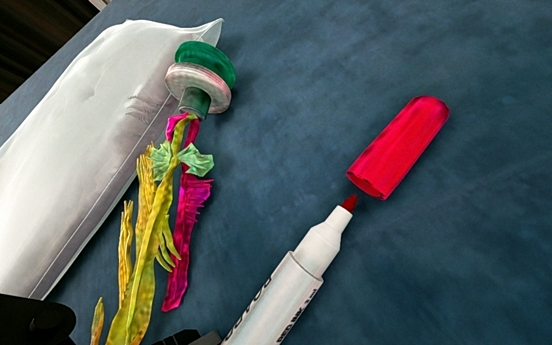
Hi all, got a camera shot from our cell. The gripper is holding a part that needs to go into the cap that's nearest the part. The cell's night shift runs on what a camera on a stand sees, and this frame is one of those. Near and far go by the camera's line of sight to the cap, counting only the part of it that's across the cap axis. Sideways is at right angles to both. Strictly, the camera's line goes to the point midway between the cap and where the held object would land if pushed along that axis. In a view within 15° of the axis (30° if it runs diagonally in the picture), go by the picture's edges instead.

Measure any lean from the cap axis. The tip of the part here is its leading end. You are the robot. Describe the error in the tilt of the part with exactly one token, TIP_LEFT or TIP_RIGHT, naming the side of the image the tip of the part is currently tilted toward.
TIP_LEFT
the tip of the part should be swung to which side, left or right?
right
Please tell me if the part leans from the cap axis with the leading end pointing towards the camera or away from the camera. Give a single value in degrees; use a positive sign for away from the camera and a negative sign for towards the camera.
+2
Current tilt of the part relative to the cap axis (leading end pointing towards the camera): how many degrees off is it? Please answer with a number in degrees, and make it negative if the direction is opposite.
-2
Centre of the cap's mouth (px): (364, 185)
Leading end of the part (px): (355, 195)
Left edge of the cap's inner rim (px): (349, 175)
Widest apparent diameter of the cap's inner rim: 36 px
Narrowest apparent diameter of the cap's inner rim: 8 px
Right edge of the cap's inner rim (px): (379, 196)
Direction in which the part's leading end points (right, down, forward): [0.61, -0.79, 0.08]
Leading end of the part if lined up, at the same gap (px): (356, 195)
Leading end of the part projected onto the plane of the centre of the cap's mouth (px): (364, 185)
